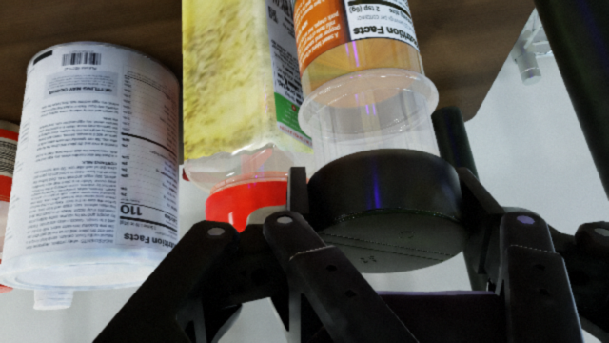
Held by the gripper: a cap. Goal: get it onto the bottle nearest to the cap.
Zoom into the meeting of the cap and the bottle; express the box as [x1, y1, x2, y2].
[250, 30, 500, 280]
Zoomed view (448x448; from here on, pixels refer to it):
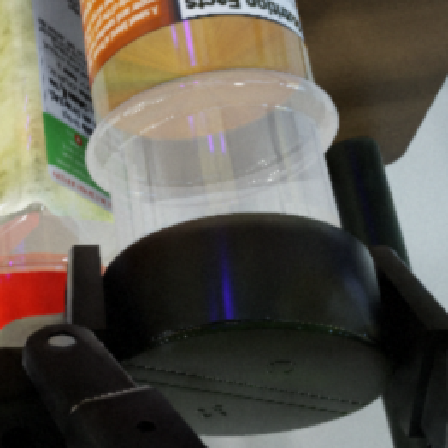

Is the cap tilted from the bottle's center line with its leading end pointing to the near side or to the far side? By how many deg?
12 degrees to the far side

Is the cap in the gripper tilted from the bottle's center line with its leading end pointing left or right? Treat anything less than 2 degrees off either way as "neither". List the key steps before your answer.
Leading end at (233, 287)
20 mm back along its center line: (243, 378)
If it were straight, that would be at (251, 383)
The difference has a component of 6.7 px left
At about 5.25 px/mm, that's 6.7 / 5.25 = 1.3 mm
Its tail end leans asin(1.3 / 20) = 4° that way, so its leading end points right
=> right

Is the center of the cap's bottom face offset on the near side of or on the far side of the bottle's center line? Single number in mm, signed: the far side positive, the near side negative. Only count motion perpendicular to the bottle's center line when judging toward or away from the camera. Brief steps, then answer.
Leading end at (233, 287), bottle at (213, 160)
Gap along the axis ≈ 29.0 mm
Pushed straight on, it lands at (211, 161)
Its miss has a component of 0.5 px to the far side
Scale that way ≈ 2.04 px/mm
Offset = 0.5 / 2.04 = 0.2 mm
=> +0.2
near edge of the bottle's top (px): (202, 99)
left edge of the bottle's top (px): (96, 183)
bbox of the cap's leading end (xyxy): [99, 210, 373, 343]
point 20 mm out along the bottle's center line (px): (228, 245)
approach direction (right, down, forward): [-0.11, -0.93, 0.36]
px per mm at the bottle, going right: 4.7
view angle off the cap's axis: 61 degrees
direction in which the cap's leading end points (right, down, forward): [0.00, -0.85, 0.52]
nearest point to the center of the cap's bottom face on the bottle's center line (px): (235, 286)
